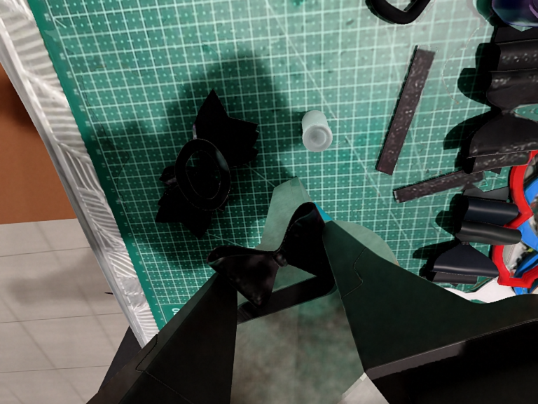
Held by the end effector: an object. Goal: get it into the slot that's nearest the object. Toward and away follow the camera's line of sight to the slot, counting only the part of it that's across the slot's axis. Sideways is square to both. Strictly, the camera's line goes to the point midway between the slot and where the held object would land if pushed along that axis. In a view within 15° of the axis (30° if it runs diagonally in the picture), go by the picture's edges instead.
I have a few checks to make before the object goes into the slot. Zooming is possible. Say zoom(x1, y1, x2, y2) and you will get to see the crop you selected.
zoom(220, 110, 450, 340)
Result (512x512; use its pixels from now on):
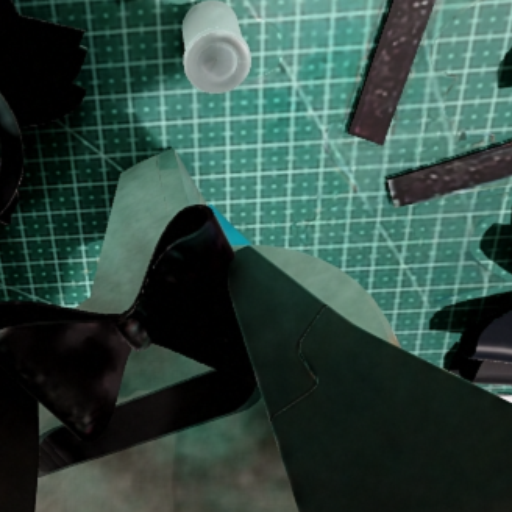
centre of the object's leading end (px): (176, 395)
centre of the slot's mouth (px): (139, 420)
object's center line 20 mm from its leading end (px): (124, 326)
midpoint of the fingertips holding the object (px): (130, 315)
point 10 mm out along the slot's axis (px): (113, 387)
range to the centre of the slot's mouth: 14.5 cm
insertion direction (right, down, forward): [0.50, 0.75, 0.43]
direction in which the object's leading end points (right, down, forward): [0.50, 0.72, 0.47]
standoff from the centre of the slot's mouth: 0.0031 m
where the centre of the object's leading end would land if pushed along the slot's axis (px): (184, 405)

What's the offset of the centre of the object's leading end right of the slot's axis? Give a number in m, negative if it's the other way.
0.0085

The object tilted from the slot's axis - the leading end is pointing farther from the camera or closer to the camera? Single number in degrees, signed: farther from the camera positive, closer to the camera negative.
2.2

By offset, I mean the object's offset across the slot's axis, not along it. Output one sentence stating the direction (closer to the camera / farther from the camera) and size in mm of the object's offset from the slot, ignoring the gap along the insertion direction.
The object is 4.6 mm closer to the camera.

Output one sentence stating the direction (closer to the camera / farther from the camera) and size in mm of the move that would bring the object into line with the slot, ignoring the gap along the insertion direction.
Move it 4.6 mm farther from the camera.
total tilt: 2.5 deg
